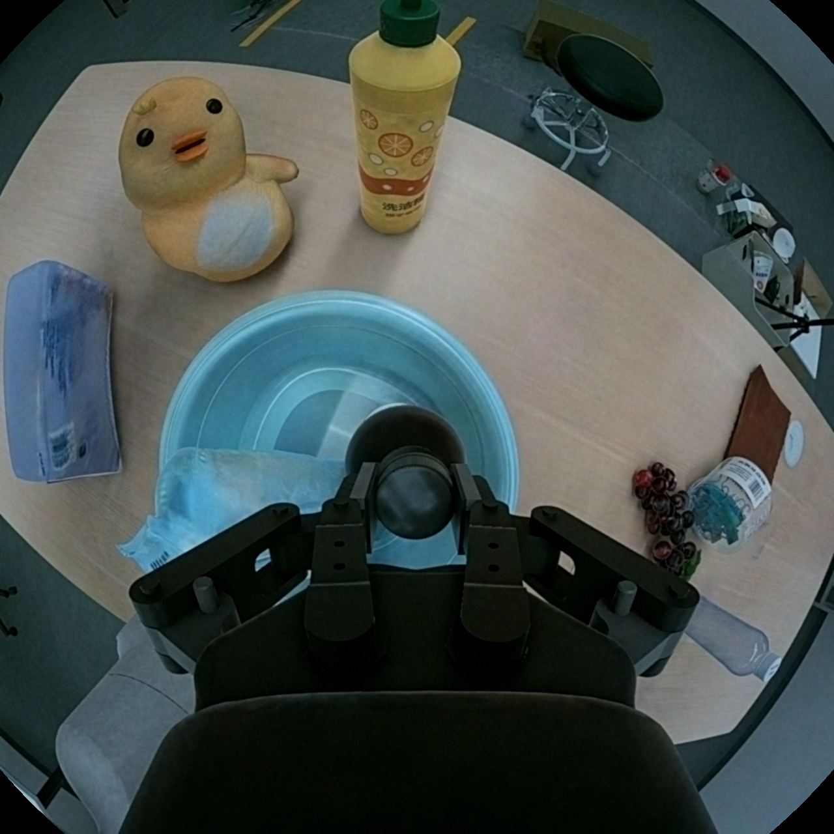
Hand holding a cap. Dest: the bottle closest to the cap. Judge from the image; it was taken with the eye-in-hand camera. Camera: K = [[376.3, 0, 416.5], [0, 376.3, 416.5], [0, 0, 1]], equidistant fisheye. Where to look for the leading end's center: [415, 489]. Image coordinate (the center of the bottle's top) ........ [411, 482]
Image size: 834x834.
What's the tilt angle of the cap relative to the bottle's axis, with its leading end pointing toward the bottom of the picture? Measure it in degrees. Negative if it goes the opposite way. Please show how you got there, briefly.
Leading end at [415, 489]
10 mm back along its center line: [415, 497]
If it were straight, that would be at [417, 495]
The difference has a component of 2.1 px toward the bottom of the picture
At about 2.52 px/mm, that's 2.1 / 2.52 = 0.8 mm
Its tail end leans asin(0.8 / 10) = 5° that way, so its leading end points toward the top of the picture
=> -5
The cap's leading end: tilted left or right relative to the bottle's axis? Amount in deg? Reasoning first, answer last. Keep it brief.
Leading end at [415, 489]
10 mm back along its center line: [415, 497]
If it were straight, that would be at [417, 495]
The difference has a component of 2.2 px left
At about 2.62 px/mm, that's 2.2 / 2.62 = 0.8 mm
Its tail end leans asin(0.8 / 10) = 5° that way, so its leading end points right
=> 5° right
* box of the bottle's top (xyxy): [375, 446, 448, 517]
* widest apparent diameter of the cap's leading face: 76 px
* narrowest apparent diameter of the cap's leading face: 71 px
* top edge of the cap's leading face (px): [415, 452]
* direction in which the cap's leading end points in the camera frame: [0.00, -0.14, 0.99]
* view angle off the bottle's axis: 14°
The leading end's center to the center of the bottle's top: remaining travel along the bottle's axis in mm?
Unclear when looking along the axis: roughly 1 to 19 mm. A side view would help.
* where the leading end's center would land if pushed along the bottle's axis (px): [412, 482]
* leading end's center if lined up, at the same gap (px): [413, 488]
